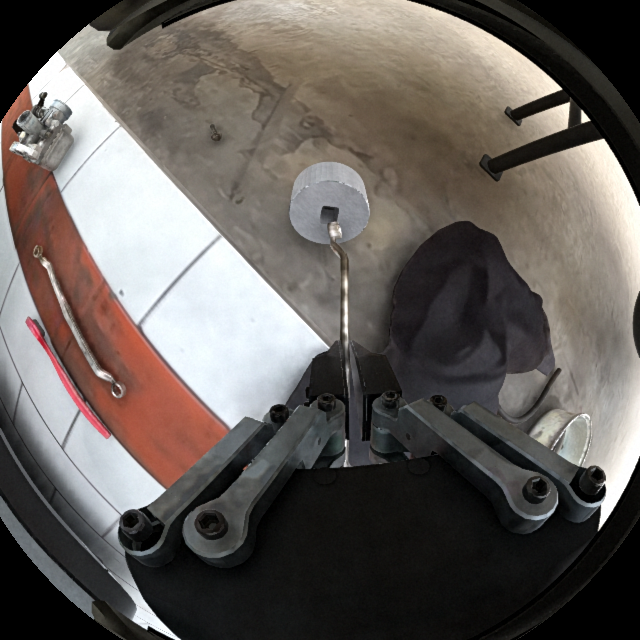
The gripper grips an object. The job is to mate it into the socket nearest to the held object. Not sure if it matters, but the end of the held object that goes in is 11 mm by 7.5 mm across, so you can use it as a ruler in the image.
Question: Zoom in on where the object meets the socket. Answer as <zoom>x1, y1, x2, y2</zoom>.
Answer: <zoom>290, 180, 390, 280</zoom>
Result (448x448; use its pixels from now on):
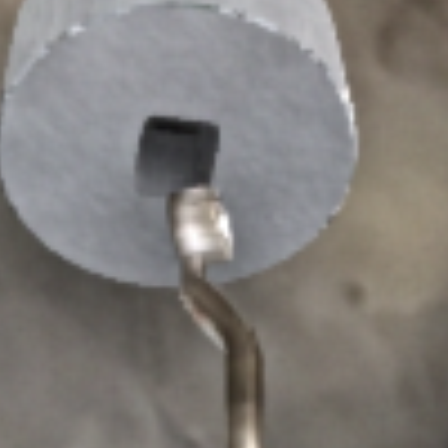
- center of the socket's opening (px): (175, 159)
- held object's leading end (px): (196, 194)
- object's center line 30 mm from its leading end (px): (200, 382)
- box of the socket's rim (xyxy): [129, 114, 223, 203]
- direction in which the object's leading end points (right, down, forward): [0.01, -0.97, 0.25]
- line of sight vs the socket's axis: 37°
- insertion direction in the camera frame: [0.02, -0.86, 0.50]
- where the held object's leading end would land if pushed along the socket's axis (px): (195, 158)
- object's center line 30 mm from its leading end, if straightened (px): (200, 345)
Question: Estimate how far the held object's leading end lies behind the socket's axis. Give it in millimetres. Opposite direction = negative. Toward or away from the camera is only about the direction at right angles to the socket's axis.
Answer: -0.2
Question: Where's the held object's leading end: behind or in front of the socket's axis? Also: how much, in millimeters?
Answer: in front, 0.2 mm
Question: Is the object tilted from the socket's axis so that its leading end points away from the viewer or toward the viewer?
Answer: toward
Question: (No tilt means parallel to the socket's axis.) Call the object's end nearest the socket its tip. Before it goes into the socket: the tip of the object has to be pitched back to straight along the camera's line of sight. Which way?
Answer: Away from the lens
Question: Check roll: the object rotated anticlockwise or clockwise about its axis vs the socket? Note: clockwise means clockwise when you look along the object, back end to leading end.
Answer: anticlockwise
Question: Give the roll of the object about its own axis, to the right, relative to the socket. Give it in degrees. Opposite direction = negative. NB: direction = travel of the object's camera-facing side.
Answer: -23
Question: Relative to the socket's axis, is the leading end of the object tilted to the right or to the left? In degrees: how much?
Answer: 0°
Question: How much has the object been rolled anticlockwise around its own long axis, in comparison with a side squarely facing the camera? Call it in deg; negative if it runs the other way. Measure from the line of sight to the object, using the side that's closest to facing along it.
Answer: 13
